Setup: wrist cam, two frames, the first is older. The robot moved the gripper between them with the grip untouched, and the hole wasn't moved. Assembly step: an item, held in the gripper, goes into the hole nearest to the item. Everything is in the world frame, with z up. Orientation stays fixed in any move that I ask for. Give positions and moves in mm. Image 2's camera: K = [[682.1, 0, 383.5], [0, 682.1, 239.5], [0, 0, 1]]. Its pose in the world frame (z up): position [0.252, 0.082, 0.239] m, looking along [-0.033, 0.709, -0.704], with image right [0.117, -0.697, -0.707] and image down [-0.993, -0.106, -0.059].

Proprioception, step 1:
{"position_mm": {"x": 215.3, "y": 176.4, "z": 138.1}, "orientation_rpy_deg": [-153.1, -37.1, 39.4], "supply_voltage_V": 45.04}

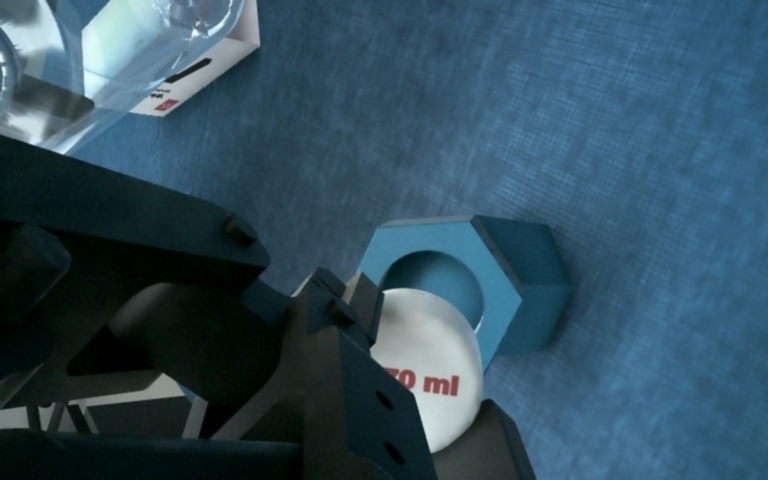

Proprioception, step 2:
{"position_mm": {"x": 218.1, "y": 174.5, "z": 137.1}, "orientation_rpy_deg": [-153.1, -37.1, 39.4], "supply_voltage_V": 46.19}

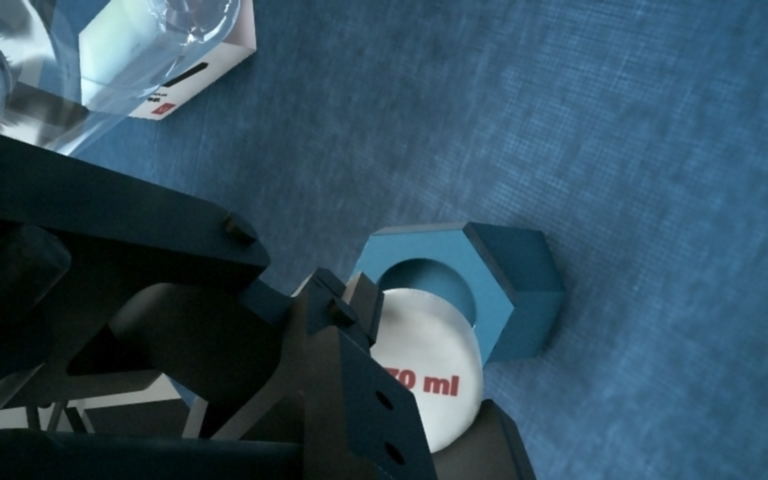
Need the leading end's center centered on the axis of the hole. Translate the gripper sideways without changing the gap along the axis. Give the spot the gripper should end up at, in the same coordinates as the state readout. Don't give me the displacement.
{"x": 213.6, "y": 178.7, "z": 139.6}
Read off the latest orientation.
[-153.1, -37.1, 39.4]
